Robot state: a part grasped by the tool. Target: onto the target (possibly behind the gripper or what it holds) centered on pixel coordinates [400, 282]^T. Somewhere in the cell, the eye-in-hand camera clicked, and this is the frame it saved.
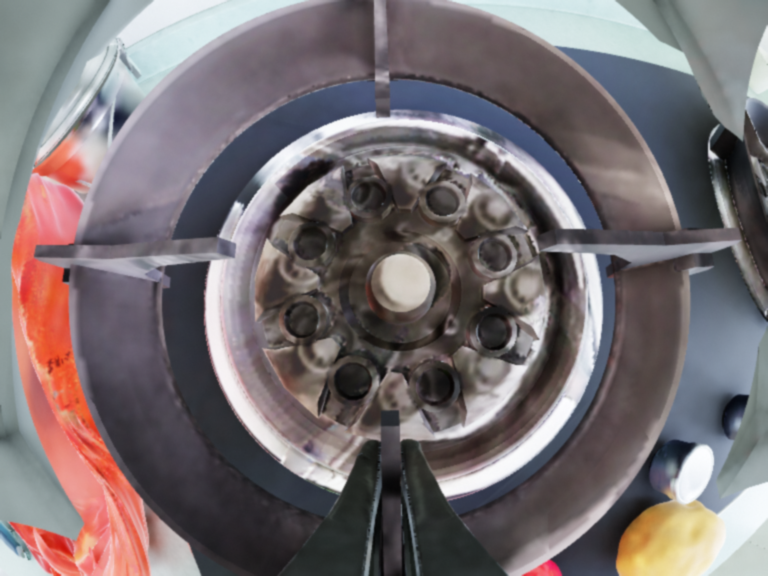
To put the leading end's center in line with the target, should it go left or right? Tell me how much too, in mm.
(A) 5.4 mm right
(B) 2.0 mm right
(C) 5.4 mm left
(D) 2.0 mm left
A

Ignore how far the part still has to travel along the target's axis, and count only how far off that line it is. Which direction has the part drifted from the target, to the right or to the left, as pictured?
It has drifted to the left.

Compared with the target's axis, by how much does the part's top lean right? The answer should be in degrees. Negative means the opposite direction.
0.8

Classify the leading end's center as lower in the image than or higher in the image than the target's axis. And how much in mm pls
0.0 mm
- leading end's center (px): (387, 277)
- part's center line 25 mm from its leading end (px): (387, 260)
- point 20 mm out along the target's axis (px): (401, 272)
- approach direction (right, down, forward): [0.03, 0.18, 0.98]
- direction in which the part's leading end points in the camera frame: [0.02, 0.19, 0.98]

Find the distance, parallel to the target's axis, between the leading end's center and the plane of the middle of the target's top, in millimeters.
Hard to tell when looking along the axis: about 1 to 17 mm. A look from the side would settle it.
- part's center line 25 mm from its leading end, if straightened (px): (385, 260)
